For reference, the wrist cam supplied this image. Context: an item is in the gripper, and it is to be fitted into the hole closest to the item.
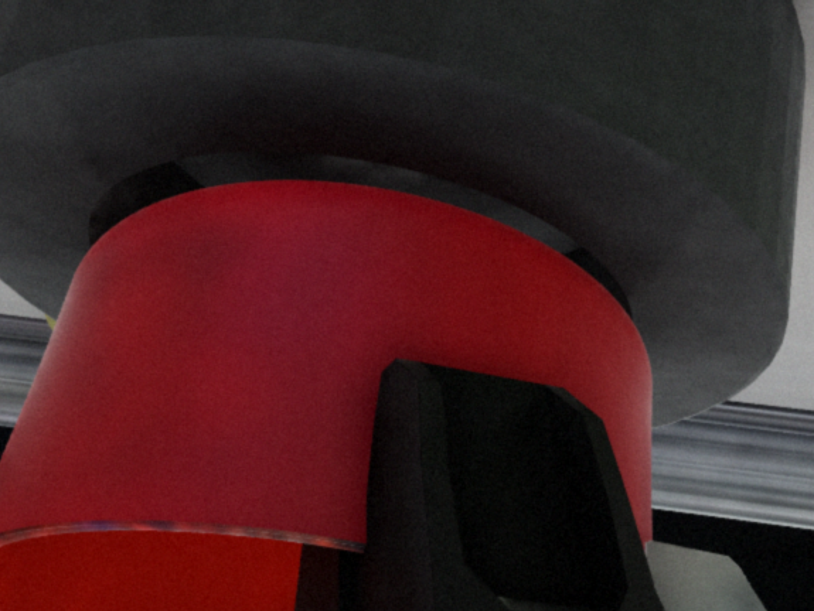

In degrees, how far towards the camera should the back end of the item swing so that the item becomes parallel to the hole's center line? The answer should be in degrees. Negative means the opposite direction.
-4
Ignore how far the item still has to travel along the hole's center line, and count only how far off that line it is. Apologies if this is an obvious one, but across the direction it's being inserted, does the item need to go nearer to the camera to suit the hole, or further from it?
further
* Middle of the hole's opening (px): (360, 300)
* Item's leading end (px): (367, 325)
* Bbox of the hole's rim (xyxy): [88, 151, 631, 403]
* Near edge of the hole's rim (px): (386, 164)
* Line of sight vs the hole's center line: 66°
